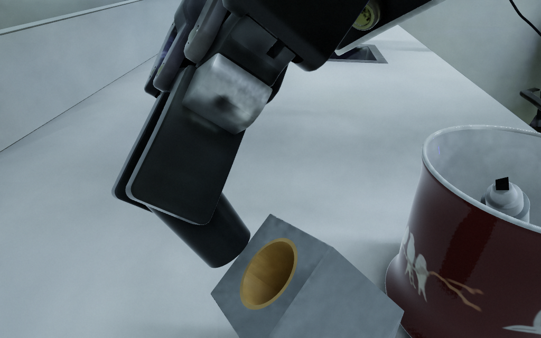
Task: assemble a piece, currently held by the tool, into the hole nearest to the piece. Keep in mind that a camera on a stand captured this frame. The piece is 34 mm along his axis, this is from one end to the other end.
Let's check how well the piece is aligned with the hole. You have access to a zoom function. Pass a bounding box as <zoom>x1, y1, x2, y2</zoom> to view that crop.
<zoom>190, 178, 350, 338</zoom>
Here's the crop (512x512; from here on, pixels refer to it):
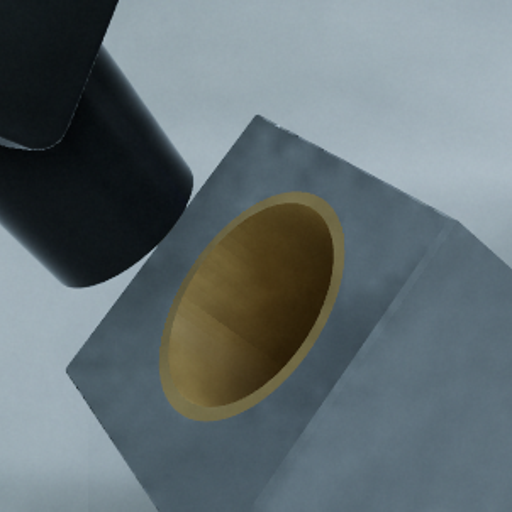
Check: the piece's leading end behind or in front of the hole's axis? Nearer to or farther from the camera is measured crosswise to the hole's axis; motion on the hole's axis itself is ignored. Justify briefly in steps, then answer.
Leading end at [126, 224], hole at [248, 299]
Gap along the axis ≈ 14.1 mm
Pushed straight in, it lands at [221, 293]
Its miss has a component of 25.3 px away from the viewer
Scale that way ≈ 5.67 px/mm
Offset = 25.3 / 5.67 = 4.5 mm
Final answer: behind
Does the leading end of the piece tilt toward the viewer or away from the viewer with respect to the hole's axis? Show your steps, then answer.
If it were straight, the piece would be seen about 61° from end-on
It's seen about 64° from end-on
Its rear end leans 64 - 61 = 3° away from the viewer, so its leading end points toward the viewer
Final answer: toward
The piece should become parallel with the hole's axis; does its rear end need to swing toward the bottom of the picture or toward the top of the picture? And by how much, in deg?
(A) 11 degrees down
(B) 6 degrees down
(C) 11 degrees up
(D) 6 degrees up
A
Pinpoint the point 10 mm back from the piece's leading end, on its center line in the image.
[65, 154]
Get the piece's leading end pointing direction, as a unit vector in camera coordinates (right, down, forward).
[0.55, 0.76, 0.35]
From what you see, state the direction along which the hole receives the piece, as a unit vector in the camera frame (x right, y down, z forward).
[0.66, 0.62, 0.43]
